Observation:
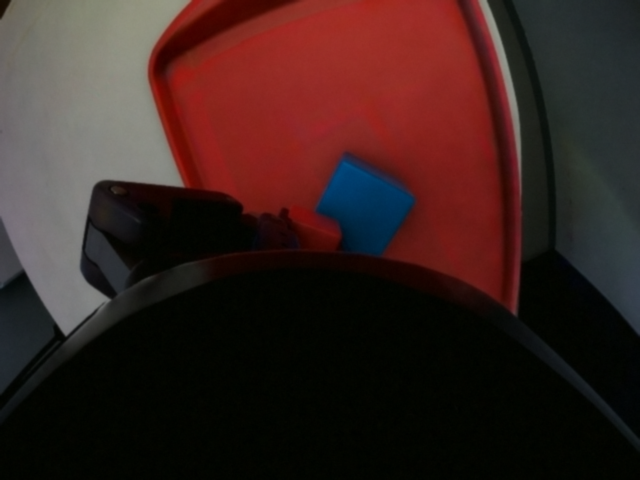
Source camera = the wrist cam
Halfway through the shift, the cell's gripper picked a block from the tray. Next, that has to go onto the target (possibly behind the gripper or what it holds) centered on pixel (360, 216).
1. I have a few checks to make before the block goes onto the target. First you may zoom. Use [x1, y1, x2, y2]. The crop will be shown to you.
[170, 80, 460, 370]
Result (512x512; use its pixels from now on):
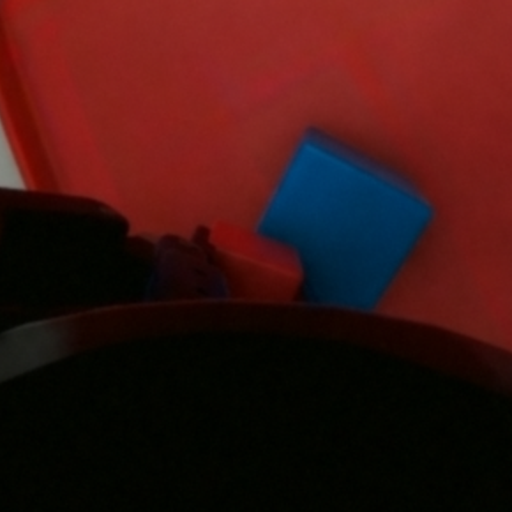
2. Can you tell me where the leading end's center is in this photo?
[242, 271]
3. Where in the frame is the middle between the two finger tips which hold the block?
[240, 281]
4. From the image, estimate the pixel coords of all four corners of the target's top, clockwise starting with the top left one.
[304, 140], [436, 212], [362, 327], [239, 267]
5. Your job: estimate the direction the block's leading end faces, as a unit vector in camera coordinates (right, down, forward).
[-0.01, -0.33, 0.94]
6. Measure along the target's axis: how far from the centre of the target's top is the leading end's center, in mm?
5 mm
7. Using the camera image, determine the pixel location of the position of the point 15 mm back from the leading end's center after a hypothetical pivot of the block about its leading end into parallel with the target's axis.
[235, 290]
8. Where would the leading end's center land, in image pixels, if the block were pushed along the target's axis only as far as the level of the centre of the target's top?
[244, 266]
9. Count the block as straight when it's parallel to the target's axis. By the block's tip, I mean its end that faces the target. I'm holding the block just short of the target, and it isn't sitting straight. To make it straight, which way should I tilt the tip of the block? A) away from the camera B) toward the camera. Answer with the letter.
B
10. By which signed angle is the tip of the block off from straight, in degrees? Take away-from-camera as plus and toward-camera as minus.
+6°
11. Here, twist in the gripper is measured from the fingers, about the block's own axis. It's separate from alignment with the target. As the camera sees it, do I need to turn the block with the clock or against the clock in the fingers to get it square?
with
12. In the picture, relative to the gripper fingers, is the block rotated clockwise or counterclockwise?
It's rotated counterclockwise.
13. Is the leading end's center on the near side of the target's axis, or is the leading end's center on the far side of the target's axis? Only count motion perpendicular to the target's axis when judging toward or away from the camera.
Far side
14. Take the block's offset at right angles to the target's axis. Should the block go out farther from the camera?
No
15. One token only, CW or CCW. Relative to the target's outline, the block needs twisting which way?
CW
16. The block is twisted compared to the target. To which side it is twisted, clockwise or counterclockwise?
Counterclockwise
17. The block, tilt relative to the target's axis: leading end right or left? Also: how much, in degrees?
6 deg left
